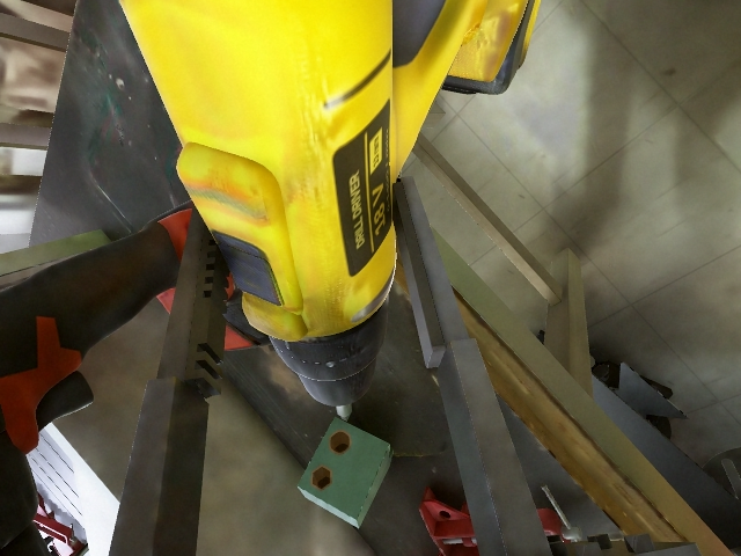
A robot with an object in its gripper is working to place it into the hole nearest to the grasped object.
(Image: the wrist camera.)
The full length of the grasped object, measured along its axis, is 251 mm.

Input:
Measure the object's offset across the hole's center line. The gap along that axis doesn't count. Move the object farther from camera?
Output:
No
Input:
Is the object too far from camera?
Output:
Yes
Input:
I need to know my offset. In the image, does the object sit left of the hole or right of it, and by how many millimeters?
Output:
Right of it, 7.4 mm
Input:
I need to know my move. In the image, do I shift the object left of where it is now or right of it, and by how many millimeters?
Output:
Left of it, 7.4 mm
